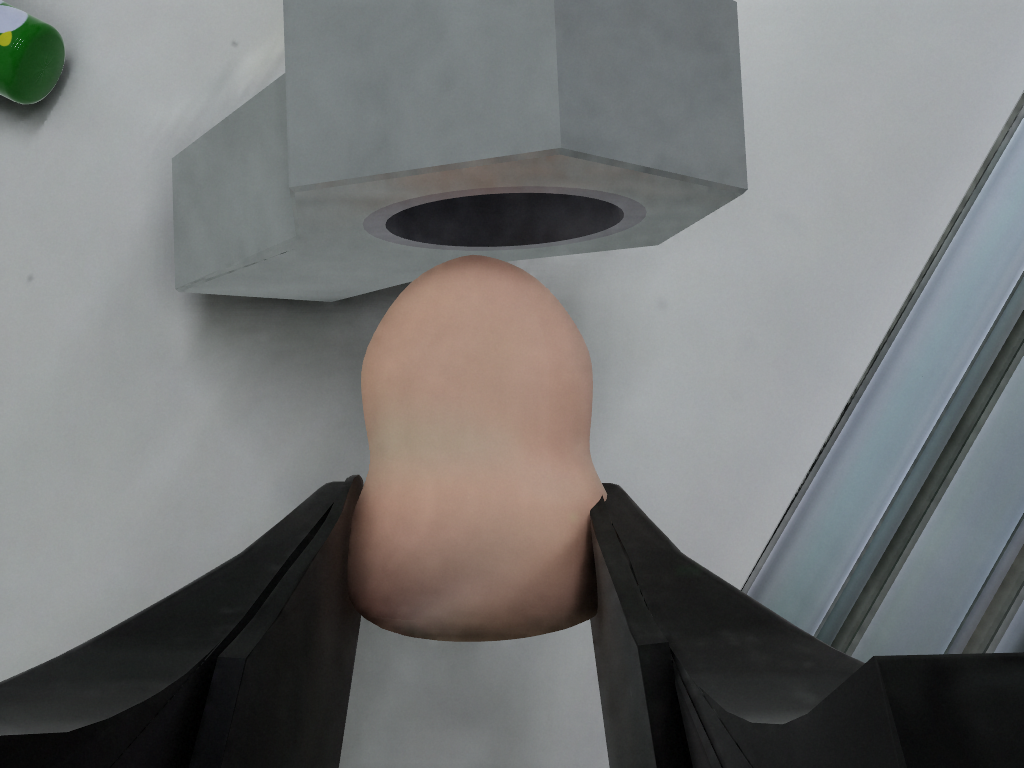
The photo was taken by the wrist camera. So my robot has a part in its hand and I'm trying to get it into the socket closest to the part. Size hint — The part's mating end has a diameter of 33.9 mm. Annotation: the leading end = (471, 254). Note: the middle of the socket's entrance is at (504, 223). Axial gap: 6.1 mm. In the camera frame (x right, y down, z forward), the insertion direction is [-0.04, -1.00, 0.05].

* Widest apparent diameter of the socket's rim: 238 px
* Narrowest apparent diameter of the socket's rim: 53 px
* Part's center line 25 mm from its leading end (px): (479, 422)
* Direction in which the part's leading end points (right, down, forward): [-0.05, -1.00, 0.06]
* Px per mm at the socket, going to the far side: 1.4
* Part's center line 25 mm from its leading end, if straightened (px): (479, 422)
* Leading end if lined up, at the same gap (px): (506, 261)
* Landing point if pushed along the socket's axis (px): (470, 214)
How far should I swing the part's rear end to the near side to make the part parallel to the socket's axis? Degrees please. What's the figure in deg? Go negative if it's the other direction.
0
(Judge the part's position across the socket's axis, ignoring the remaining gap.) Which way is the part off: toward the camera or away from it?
Toward the camera, 7 mm.
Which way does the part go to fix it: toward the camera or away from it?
Away from the camera, 7 mm.
